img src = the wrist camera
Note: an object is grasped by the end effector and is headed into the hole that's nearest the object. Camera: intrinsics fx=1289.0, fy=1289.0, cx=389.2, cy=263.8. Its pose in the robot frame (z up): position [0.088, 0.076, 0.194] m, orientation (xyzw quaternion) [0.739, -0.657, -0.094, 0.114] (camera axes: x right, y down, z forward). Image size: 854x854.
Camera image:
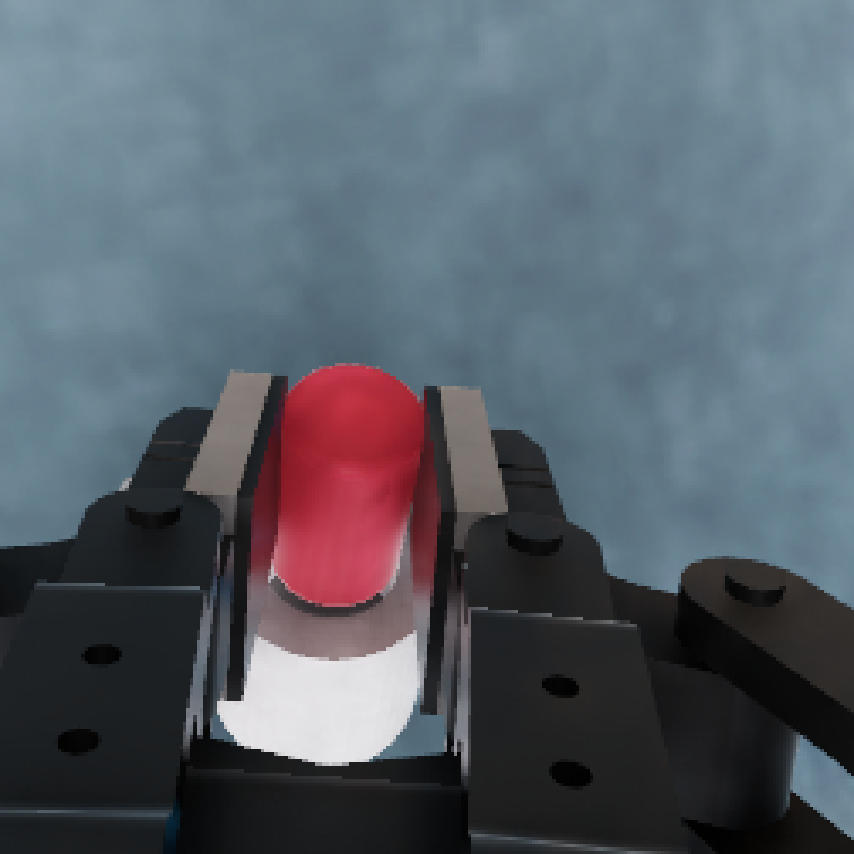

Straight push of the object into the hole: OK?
Yes. It's lined up and straight, so slide it straight in.
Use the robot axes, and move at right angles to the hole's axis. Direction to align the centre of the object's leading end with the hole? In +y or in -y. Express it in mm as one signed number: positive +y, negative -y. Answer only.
0
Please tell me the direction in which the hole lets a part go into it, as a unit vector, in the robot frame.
[-0.90, 0.00, -0.44]
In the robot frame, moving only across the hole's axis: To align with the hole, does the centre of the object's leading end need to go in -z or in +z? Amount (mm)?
0 mm
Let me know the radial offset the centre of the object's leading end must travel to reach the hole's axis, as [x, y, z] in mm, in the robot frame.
[0.1, 0.3, -0.1]
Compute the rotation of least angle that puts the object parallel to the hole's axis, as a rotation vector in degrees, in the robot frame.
[0, 0, 0]
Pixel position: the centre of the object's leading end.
(333, 553)
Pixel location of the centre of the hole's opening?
(330, 557)
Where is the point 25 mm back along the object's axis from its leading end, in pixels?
(351, 435)
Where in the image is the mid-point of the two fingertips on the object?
(348, 478)
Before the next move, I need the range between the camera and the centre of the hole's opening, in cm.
17.9 cm
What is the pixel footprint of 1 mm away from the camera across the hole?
6.3
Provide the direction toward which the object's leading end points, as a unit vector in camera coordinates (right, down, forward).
[-0.12, 0.73, 0.68]
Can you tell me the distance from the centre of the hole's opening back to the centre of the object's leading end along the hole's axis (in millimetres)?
1 mm
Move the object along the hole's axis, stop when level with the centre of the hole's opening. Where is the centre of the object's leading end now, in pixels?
(332, 558)
